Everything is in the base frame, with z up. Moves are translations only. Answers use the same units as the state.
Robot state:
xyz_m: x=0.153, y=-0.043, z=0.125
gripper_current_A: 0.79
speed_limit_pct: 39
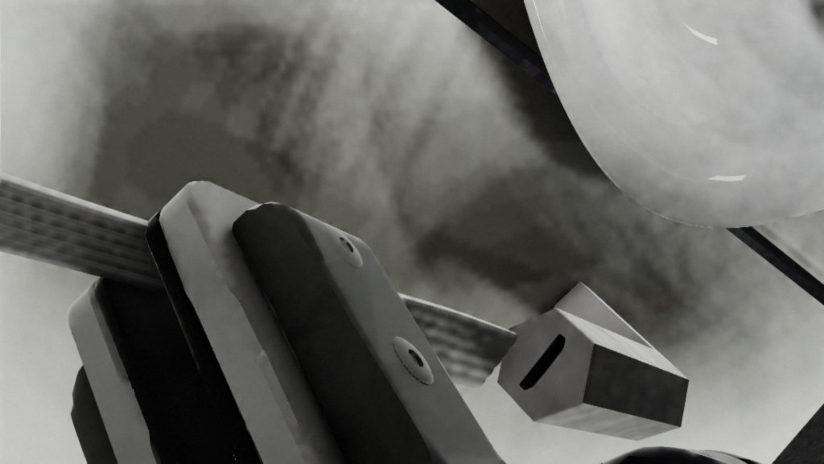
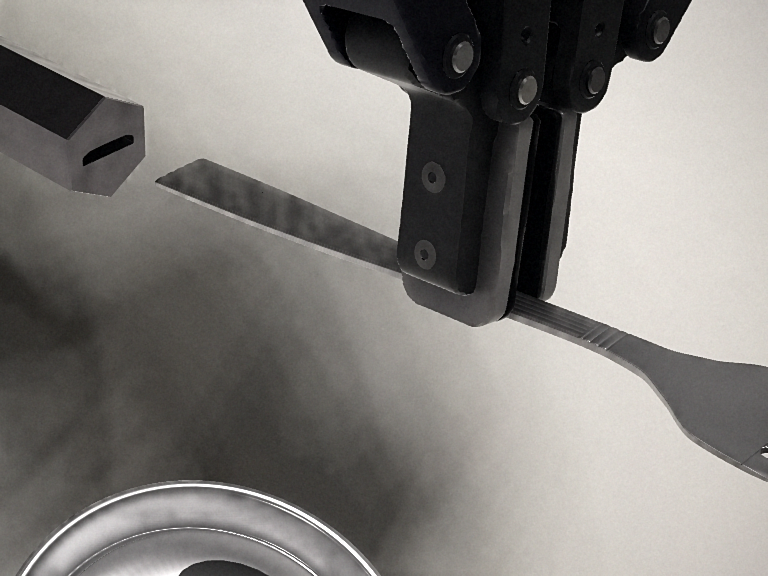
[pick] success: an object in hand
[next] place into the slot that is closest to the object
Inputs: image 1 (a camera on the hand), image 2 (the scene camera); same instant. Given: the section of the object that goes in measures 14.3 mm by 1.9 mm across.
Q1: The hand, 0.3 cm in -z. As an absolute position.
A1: x=0.153, y=-0.043, z=0.122
